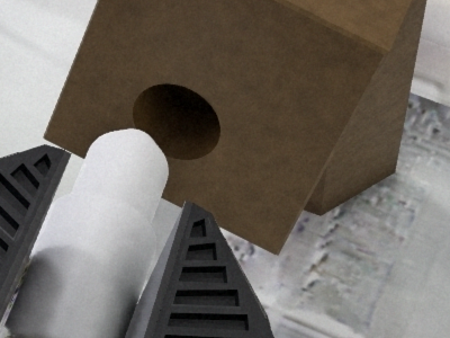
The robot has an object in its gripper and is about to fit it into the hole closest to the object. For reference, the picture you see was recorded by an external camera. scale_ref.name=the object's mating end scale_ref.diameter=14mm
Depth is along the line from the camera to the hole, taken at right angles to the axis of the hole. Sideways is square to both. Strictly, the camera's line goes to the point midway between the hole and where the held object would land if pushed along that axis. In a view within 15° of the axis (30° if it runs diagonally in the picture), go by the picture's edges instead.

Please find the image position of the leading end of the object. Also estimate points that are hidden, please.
[137, 141]
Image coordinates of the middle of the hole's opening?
[176, 122]
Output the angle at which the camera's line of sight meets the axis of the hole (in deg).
41 degrees
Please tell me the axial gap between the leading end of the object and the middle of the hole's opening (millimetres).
14.7 mm
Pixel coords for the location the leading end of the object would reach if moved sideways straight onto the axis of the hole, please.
[149, 171]
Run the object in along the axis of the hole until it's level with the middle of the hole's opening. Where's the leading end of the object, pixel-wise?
[164, 92]
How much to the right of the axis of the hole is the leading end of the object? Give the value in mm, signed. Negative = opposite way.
-4.2
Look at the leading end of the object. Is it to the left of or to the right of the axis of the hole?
left
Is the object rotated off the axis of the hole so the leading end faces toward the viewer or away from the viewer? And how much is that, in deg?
toward, 5 degrees
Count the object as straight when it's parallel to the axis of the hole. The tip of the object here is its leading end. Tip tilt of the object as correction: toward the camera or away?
As correction, the tip should be tilted 5° away from the camera.
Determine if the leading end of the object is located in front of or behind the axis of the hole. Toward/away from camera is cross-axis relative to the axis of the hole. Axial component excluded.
in front
